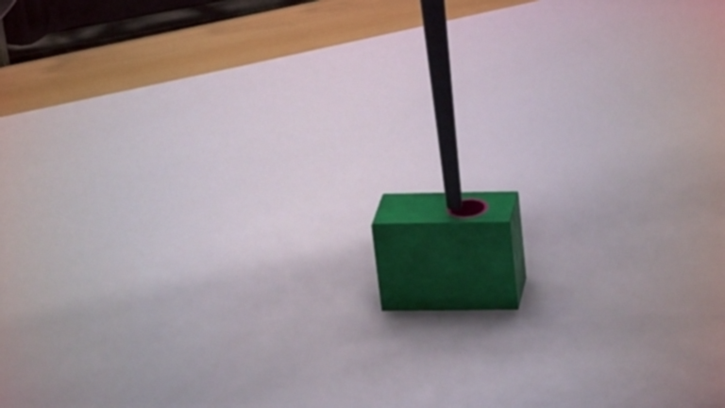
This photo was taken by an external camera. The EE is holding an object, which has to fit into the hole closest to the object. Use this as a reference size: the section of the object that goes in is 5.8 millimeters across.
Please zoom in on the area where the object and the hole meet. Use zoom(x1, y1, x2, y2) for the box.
zoom(370, 150, 490, 270)
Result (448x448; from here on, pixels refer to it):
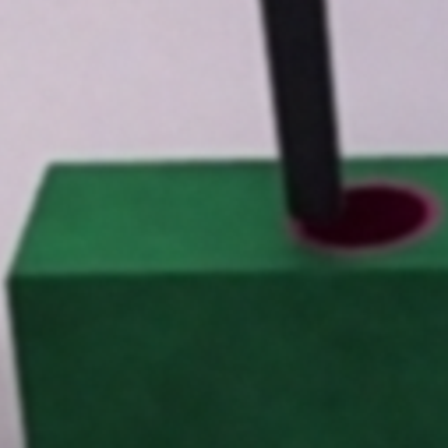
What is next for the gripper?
Move the object 4 mm right and 2 mm farther from the camera. Then guide it straight in.
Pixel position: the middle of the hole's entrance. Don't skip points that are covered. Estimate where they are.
[363, 216]
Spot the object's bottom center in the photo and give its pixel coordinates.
[316, 216]
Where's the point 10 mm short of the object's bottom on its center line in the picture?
[305, 116]
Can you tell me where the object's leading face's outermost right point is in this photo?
[346, 213]
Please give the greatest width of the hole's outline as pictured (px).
129
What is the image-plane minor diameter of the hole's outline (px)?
58
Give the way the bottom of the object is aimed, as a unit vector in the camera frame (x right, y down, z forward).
[0.11, 0.88, 0.46]
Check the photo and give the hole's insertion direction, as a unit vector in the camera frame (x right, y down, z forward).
[0.11, 0.89, 0.45]
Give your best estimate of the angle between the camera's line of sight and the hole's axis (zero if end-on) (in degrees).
63
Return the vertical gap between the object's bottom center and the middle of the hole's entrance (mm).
2
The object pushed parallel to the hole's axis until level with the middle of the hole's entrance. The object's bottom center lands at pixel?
[318, 233]
